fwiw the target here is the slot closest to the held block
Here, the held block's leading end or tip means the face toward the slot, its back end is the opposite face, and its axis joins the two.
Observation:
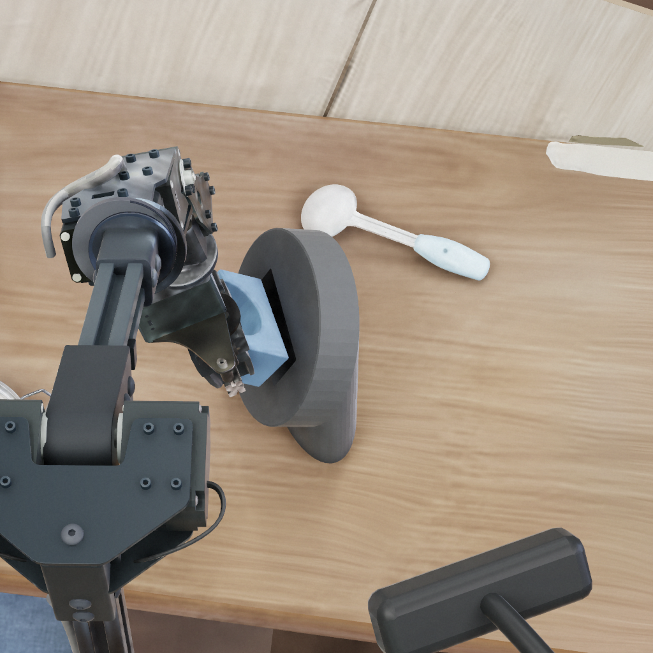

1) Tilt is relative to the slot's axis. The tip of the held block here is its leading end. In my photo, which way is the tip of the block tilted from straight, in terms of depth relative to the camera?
Away from the camera
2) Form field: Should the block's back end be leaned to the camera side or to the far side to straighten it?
The back end should be leaned 11° to the far side.
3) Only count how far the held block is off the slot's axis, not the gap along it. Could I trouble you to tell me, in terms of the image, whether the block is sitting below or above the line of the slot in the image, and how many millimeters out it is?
Below, 3.5 mm
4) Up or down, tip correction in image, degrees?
Up 12°
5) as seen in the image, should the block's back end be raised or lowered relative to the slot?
it should be lowered.
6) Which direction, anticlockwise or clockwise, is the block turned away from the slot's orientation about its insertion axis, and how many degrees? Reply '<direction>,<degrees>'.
anticlockwise,8
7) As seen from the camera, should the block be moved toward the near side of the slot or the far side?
far
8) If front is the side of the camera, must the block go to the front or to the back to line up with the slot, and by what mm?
To the back, 2.4 mm.
